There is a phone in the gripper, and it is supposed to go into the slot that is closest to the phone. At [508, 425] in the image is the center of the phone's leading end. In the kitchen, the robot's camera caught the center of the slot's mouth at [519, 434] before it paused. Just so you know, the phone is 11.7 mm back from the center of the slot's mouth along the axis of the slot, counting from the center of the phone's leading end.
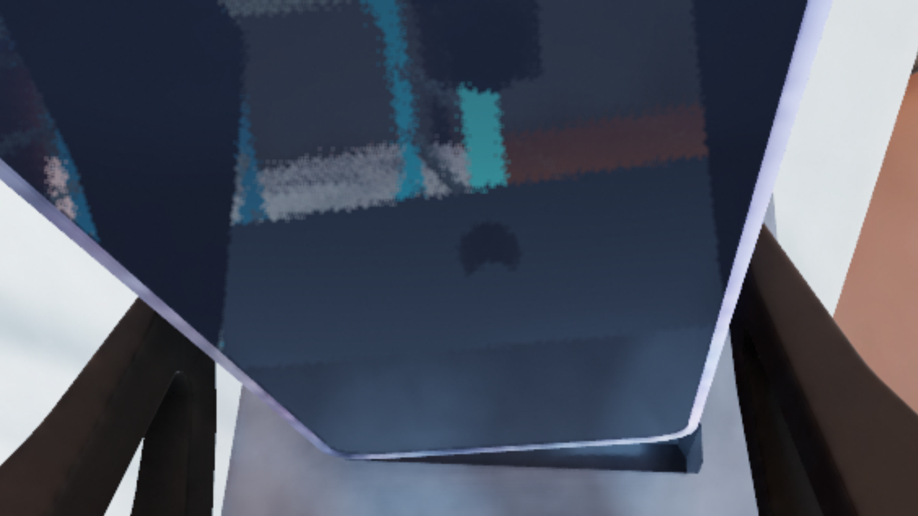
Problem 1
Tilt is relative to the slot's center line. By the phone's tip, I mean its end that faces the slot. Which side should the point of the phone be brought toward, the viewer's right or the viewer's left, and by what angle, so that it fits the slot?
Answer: The viewer's left, 4°

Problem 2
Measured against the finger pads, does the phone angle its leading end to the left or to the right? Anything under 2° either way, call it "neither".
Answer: neither

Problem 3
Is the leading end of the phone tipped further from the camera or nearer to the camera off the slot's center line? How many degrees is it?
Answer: 3° further

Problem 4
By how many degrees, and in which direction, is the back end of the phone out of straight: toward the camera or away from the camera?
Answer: 3°, toward the camera

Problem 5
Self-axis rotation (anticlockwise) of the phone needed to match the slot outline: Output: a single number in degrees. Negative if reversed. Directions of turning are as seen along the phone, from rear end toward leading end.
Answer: -5

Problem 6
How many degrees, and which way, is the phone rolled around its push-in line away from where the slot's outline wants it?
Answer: 5° counterclockwise.

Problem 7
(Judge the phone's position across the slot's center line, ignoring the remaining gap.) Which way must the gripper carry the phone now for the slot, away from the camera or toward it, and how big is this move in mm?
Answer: Away from the camera, 1.4 mm.

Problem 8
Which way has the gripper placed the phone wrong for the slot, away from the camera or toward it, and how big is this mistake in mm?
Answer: Toward the camera, 1.4 mm.
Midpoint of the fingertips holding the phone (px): [453, 263]
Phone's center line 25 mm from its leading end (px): [495, 392]
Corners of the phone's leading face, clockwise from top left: [354, 409], [666, 388], [672, 442], [353, 461]
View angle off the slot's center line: 17°
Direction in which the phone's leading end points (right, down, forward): [0.15, 0.37, 0.92]
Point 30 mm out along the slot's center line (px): [515, 388]
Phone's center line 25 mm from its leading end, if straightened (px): [503, 384]
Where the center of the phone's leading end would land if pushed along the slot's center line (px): [510, 441]
